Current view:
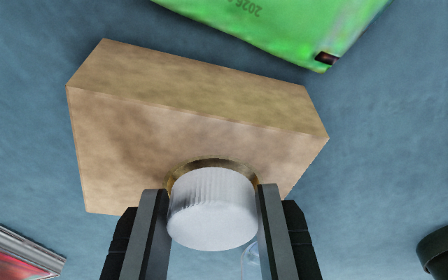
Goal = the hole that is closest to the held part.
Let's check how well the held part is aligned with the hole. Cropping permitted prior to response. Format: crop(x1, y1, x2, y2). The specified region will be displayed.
crop(90, 80, 290, 280)
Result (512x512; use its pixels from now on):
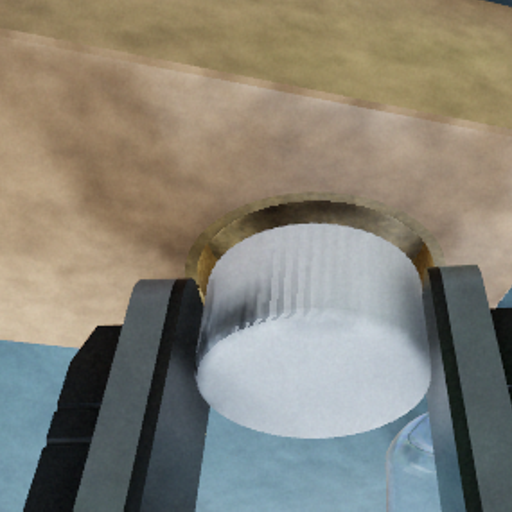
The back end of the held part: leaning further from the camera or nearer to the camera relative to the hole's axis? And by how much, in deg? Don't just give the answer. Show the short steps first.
If it were straight, the held part would be seen about 55° from end-on
It's seen about 53° from end-on
Its back end leans 55 - 53 = 2° nearer to the camera, so its leading end points further from the camera
Answer: Nearer, 2°
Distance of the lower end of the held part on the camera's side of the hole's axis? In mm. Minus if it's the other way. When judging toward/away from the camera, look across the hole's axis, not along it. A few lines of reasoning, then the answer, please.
Leading end at (315, 288), hole at (316, 280)
Gap along the axis ≈ 4.2 mm
Pushed straight in, it lands at (315, 266)
Its miss has a component of 14.3 px nearer to the camera
Scale that way ≈ 3.83 px/mm
Offset = 14.3 / 3.83 = 3.7 mm
Answer: 3.7
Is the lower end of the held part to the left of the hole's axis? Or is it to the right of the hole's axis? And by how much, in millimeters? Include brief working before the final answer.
Leading end at (315, 288), hole at (316, 280)
Gap along the axis ≈ 4.2 mm
Pushed straight in, it lands at (315, 266)
Its miss has a component of 1.4 px to the left
Scale that way ≈ 6.36 px/mm
Offset = 1.4 / 6.36 = 0.2 mm
Answer: Left, 0.2 mm
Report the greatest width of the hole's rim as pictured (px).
237 px
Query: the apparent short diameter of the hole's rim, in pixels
142 px
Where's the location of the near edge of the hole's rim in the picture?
(316, 200)
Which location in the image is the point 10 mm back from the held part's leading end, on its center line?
(314, 347)
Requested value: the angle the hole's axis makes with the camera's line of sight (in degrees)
54°
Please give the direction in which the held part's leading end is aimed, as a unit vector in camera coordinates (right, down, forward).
[-0.02, -0.66, 0.75]
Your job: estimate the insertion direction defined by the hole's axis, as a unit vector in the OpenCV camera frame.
[-0.03, -0.68, 0.73]
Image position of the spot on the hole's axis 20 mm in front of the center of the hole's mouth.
(316, 400)
